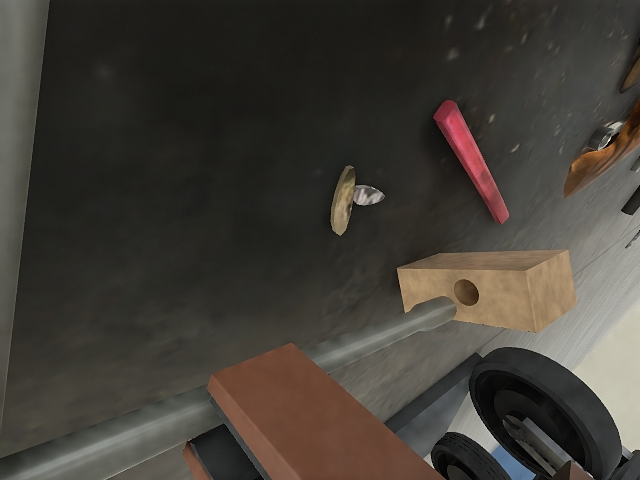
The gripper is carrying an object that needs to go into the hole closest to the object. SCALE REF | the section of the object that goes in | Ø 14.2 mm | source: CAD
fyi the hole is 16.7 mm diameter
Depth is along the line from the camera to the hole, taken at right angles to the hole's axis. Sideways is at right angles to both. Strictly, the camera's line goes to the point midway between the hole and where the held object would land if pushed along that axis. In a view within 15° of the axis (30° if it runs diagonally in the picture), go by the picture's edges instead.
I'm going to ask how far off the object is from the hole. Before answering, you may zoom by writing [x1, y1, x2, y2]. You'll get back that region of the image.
[340, 240, 510, 410]
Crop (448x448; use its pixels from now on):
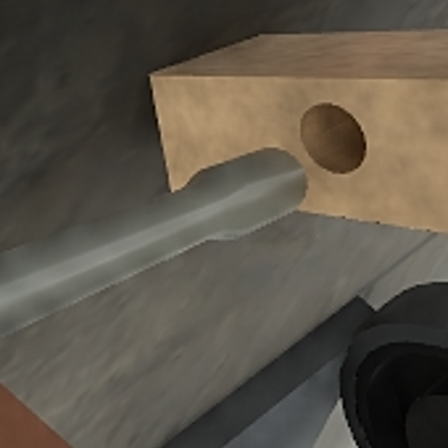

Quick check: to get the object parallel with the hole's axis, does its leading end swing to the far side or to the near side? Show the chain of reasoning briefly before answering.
Leading end at (274, 180)
50 mm back along its center line: (165, 225)
If it were straight, that would be at (108, 261)
The difference has a component of 55.8 px to the near side
At about 3.46 px/mm, that's 55.8 / 3.46 = 16.1 mm
Its back end leans asin(16.1 / 50) = 19° that way, so its leading end points to the far side
So: near side

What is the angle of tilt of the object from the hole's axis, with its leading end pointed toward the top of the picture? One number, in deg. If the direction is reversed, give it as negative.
-2

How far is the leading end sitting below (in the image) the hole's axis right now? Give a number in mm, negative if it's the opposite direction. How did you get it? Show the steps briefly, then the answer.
Leading end at (274, 180), hole at (332, 138)
Gap along the axis ≈ 23.2 mm
Pushed straight in, it lands at (336, 149)
Its miss has a component of 12.2 px toward the bottom of the picture
Scale that way ≈ 4.57 px/mm
Offset = 12.2 / 4.57 = 2.7 mm
So: 2.7
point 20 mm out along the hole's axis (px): (278, 164)
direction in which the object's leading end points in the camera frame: [0.65, -0.01, 0.76]
